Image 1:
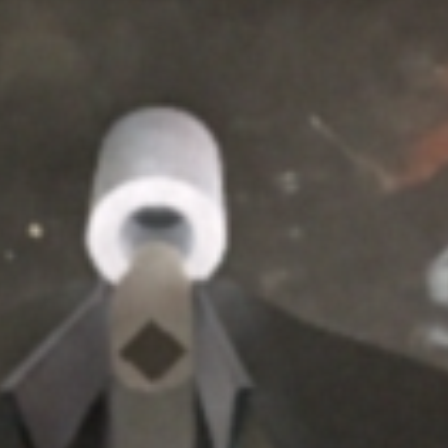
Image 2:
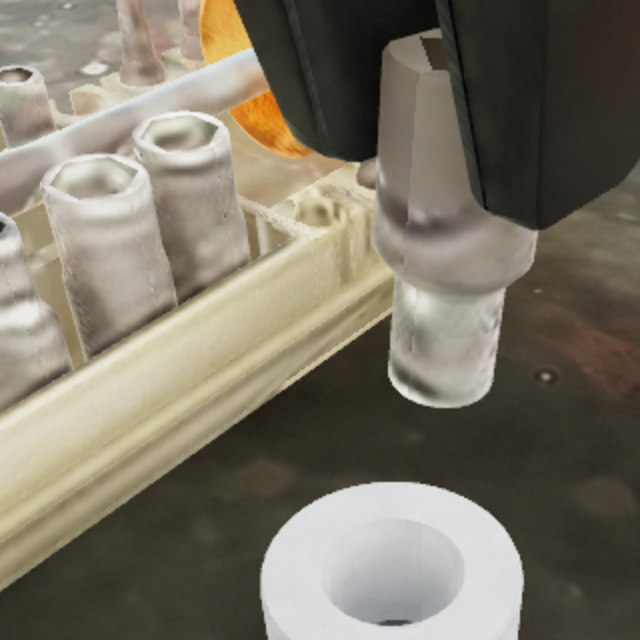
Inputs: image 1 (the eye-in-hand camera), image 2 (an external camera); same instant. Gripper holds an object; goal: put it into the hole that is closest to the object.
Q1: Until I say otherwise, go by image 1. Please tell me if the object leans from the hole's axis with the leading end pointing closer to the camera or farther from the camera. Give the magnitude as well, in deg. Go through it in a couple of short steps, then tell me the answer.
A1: If it were straight, the object would be seen about 32° from end-on
It's seen about 25° from end-on
Its rear end leans 32 - 25 = 7° closer to the camera, so its leading end points farther from the camera
=> farther, 7°
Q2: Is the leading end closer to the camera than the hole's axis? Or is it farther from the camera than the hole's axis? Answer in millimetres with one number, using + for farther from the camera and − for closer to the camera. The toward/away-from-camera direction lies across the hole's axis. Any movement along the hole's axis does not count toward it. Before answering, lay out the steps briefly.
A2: Image 1: leading end at (156, 266), hole at (156, 239)
Image 2: leading end at (439, 380), hole at (392, 570)
Let g be the gap along the axis, d the offset away from image 1's camera, and s the offset to the right in image 1
s ≈ 0.3 mm
In image 1 it looks 4.0 mm out along the axis: 0.51 g + 0.86 d = 4.0
In image 2 it looks 15.3 mm out along the axis: 0.67 g - 0.54 d - 0.51 s = 15.3
Solving: g = 18.1 mm, d = -6.1 mm
=> -6.1
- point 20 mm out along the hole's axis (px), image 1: (153, 307)
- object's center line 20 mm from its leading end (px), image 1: (153, 332)
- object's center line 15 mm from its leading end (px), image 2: (458, 202)
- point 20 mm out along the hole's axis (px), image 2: (386, 395)
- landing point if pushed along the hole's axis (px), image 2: (437, 535)
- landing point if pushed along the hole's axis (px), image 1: (159, 208)
